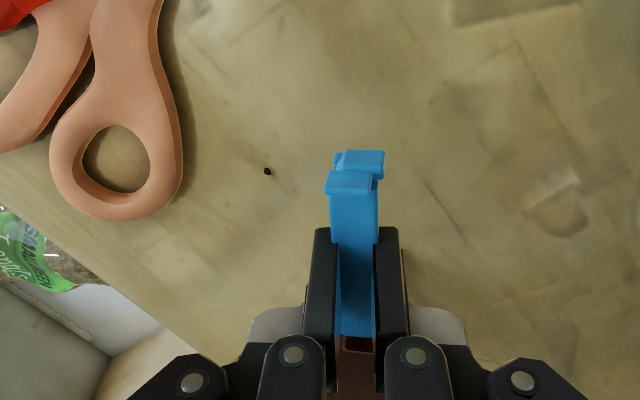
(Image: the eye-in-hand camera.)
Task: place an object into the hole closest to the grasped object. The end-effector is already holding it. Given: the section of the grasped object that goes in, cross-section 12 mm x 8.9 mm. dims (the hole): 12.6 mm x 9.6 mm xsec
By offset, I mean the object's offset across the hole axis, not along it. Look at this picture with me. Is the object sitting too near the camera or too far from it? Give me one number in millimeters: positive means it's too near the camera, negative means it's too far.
+2.5 mm
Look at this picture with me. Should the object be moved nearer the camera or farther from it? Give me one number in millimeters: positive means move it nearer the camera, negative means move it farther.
-2.5 mm
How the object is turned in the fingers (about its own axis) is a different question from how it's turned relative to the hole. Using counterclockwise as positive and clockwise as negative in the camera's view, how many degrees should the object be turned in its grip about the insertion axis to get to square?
+5.5°
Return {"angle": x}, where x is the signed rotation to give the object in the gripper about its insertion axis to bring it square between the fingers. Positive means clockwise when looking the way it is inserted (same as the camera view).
{"angle": -5.5}
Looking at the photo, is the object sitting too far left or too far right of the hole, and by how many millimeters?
Too far left, 2.5 mm
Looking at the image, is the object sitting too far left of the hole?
Yes
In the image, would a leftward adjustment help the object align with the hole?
No
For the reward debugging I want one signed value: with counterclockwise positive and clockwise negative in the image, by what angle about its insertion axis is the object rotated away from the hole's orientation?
-6.0°
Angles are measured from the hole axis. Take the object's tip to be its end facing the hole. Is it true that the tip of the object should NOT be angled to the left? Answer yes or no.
no
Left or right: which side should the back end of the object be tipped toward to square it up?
Right
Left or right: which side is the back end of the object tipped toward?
Left
